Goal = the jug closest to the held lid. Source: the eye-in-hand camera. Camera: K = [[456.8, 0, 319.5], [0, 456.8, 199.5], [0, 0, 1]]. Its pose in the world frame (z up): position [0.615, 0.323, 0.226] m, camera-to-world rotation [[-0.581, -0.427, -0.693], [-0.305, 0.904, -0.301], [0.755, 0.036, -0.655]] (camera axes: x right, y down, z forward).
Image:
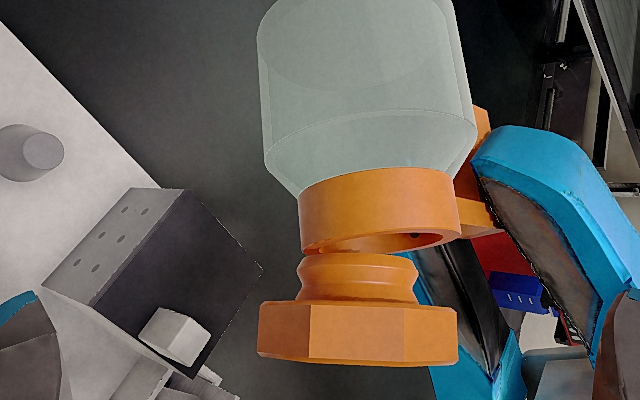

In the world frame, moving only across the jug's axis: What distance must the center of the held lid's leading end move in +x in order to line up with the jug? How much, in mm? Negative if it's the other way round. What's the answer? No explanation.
-4

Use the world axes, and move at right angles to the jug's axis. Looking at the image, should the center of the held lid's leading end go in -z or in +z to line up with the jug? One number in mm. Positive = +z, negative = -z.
4

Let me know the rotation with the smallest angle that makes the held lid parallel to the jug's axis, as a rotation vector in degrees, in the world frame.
[5, 0, 5]

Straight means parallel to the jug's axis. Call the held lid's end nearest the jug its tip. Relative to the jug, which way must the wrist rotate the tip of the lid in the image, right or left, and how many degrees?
Left, 7 degrees

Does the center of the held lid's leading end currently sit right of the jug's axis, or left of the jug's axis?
Left

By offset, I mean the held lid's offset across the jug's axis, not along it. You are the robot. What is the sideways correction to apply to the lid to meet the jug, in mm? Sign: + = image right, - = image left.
+6 mm

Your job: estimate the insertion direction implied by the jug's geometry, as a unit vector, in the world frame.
[0.29, -0.92, -0.27]

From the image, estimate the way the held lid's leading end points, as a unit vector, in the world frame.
[0.20, -0.96, -0.18]

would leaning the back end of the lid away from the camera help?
yes

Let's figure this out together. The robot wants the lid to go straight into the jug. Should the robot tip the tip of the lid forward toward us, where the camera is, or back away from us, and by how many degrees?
Forward toward us, 2 degrees.
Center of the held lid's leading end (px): (356, 261)
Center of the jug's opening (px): (380, 245)
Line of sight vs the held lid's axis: 82°
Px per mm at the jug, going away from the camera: 0.6
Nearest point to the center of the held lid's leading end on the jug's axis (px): (382, 259)
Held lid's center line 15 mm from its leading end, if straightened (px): (363, 323)
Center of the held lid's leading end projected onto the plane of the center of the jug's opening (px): (355, 247)
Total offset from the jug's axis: 6 mm
